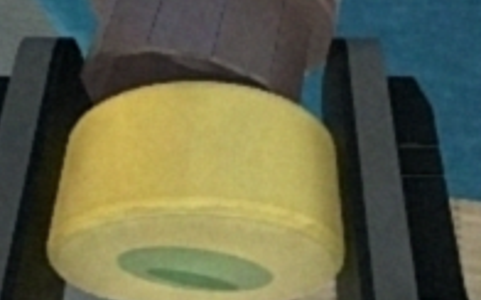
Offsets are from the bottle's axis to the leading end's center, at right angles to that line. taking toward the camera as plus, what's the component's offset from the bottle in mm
-3 mm
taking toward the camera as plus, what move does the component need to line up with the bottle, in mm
+3 mm
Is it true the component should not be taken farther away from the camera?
Yes
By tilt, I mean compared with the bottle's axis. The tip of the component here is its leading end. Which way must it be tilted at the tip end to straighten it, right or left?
right
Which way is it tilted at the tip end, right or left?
left
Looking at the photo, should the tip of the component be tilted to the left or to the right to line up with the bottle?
To the right.
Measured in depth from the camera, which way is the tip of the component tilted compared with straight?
Away from the camera
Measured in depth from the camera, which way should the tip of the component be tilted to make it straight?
Toward the camera
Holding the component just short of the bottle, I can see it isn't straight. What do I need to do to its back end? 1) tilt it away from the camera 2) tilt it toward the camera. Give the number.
1
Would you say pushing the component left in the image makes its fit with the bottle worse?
No
